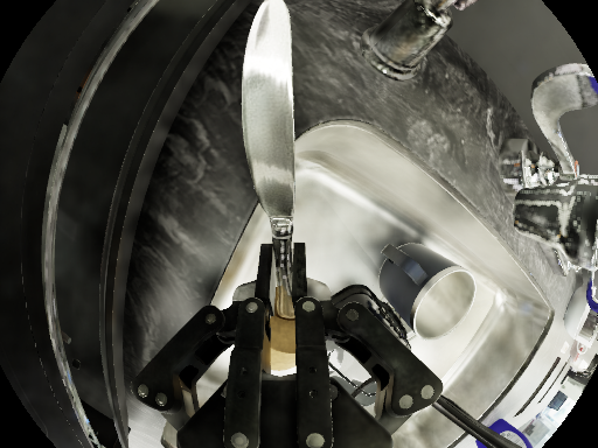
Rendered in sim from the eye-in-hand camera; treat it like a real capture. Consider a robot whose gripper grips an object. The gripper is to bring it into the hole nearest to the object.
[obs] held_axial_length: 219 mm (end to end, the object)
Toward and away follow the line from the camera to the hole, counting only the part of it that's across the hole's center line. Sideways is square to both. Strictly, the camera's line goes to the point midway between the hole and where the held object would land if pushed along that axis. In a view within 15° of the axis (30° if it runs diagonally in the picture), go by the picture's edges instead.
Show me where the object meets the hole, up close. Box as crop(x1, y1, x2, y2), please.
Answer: crop(220, 220, 340, 340)
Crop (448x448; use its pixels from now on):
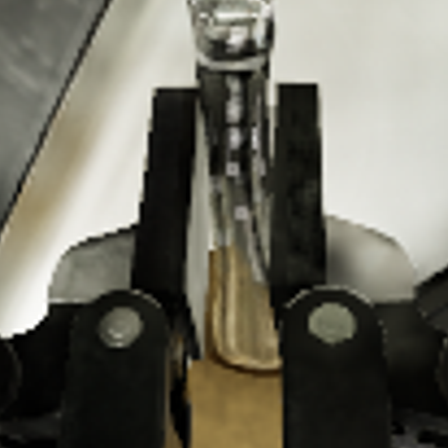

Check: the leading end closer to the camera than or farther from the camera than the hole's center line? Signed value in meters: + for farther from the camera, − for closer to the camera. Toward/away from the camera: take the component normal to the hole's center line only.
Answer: 0.000

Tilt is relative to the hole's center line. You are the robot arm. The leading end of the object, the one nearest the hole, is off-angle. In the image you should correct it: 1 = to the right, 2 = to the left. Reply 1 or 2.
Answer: 2

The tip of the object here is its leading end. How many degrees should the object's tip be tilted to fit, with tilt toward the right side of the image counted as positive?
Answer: -14°

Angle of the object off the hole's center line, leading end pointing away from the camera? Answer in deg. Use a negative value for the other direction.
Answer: 16

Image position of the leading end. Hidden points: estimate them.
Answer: (265, 366)

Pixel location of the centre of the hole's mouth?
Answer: (251, 363)

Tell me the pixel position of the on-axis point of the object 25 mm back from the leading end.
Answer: (259, 321)

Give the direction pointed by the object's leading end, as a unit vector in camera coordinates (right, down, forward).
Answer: [0.02, 0.74, 0.67]

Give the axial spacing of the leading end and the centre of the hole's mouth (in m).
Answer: 0.002

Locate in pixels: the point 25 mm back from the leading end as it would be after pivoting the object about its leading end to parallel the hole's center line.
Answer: (296, 308)

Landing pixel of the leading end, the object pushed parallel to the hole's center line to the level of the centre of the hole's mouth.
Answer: (263, 369)
